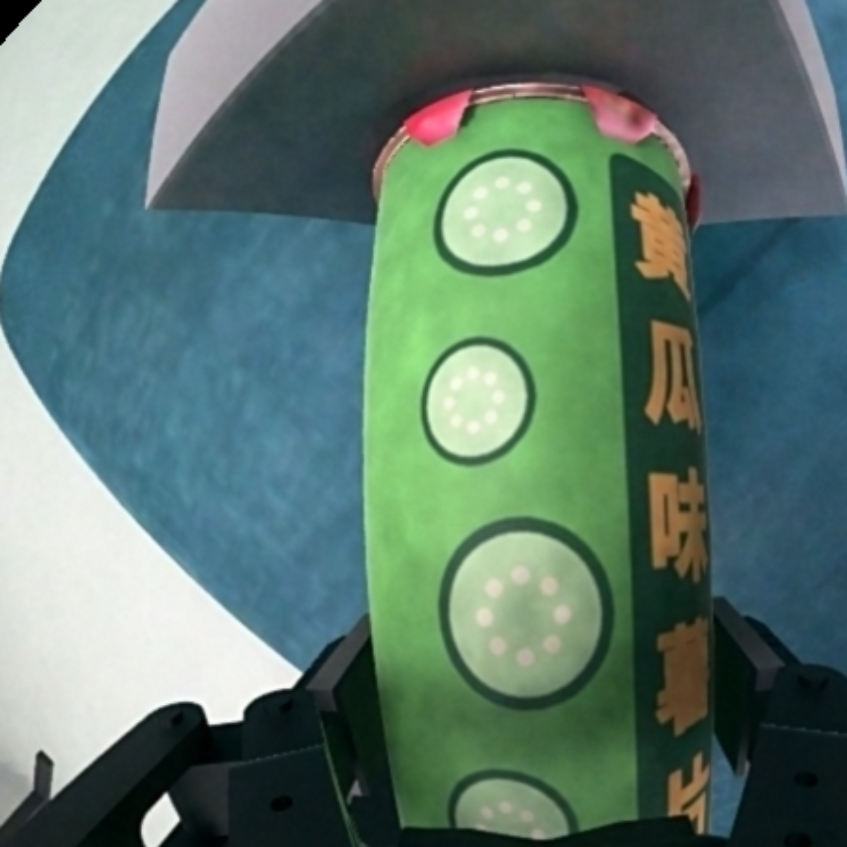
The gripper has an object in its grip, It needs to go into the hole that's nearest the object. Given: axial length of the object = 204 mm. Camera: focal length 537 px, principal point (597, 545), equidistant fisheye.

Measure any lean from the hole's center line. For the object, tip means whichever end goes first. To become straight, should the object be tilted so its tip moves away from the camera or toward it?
It should be tilted so its tip moves toward the camera.

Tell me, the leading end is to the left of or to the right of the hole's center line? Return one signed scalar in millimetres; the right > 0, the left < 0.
4

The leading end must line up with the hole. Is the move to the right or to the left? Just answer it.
left

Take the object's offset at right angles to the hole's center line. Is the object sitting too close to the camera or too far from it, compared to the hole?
Too close

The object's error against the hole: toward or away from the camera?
Toward

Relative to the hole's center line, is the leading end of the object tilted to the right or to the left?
right

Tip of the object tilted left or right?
Right

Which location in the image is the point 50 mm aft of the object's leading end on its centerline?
(538, 403)

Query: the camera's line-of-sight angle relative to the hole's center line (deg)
65°

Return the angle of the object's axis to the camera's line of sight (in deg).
54°

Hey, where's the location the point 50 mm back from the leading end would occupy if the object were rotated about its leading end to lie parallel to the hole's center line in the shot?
(546, 408)

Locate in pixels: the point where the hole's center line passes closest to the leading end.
(518, 194)

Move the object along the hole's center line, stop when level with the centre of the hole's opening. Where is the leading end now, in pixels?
(534, 142)
